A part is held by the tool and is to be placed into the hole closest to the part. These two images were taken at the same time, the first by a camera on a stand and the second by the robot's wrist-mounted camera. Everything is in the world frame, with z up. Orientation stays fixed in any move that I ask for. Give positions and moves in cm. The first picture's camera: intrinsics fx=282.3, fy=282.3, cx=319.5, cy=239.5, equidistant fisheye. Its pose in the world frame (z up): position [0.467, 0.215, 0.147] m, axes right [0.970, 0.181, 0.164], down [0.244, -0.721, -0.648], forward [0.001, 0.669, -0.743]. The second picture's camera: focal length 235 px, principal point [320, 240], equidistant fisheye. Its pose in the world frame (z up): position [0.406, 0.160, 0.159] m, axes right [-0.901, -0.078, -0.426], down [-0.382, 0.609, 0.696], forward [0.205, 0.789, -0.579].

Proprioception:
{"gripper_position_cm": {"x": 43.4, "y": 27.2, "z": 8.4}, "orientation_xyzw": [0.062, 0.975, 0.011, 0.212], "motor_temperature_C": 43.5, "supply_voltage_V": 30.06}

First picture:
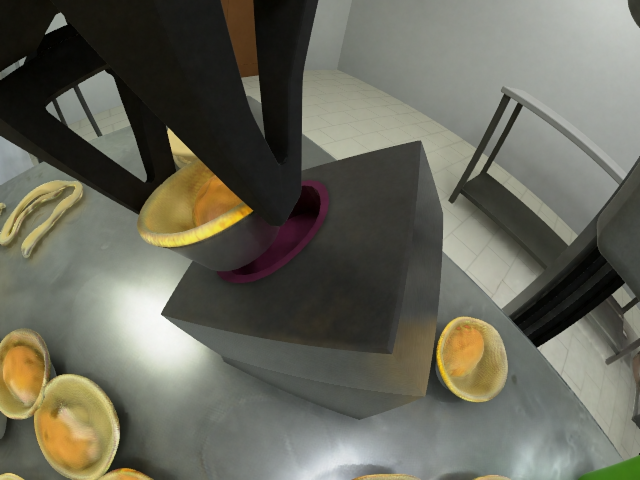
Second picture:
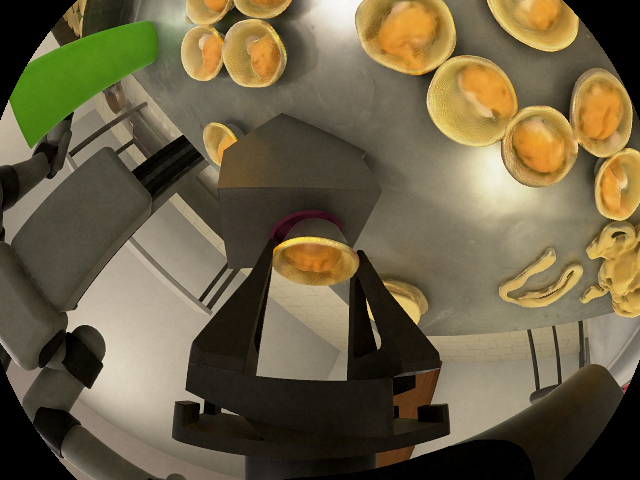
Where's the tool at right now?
{"x": 43.4, "y": 27.2, "z": 8.4}
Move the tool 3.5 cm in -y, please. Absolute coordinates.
{"x": 43.4, "y": 23.7, "z": 8.4}
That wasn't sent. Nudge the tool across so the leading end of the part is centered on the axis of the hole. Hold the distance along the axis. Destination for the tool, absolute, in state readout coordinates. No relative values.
{"x": 43.8, "y": 28.2, "z": 8.7}
